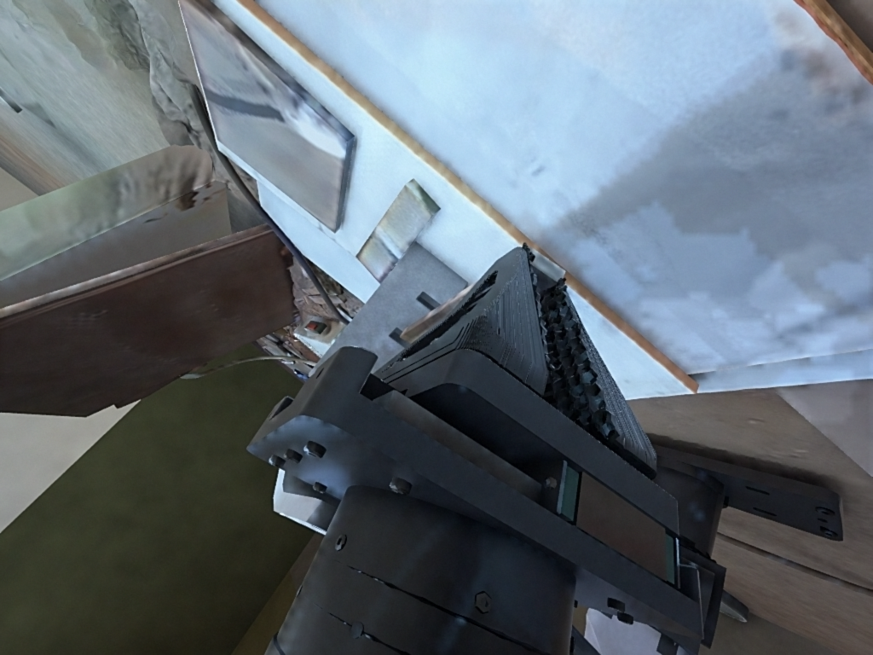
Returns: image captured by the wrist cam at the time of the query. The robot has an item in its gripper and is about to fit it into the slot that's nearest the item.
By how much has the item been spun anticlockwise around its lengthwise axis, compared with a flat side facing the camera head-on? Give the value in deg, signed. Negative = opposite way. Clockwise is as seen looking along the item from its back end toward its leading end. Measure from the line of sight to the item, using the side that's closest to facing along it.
29.8
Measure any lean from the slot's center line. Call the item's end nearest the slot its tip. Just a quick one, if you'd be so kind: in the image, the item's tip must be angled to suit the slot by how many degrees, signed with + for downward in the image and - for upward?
-4.4°
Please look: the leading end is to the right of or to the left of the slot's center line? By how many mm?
right, 1.0 mm
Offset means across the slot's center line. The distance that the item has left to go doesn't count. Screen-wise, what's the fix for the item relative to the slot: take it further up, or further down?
Take it further up on the screen.
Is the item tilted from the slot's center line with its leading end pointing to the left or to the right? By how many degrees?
left, 12.1°
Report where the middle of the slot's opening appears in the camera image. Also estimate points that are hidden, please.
(403, 339)
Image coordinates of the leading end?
(414, 340)
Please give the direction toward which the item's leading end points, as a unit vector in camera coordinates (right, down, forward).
[-0.52, 0.30, 0.80]
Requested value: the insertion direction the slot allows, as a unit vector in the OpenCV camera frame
[-0.33, 0.25, 0.91]
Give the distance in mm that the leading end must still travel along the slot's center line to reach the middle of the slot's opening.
22.8 mm
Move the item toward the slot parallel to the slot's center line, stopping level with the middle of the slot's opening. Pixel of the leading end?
(404, 347)
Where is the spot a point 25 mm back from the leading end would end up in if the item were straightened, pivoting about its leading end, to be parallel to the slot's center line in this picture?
(426, 330)
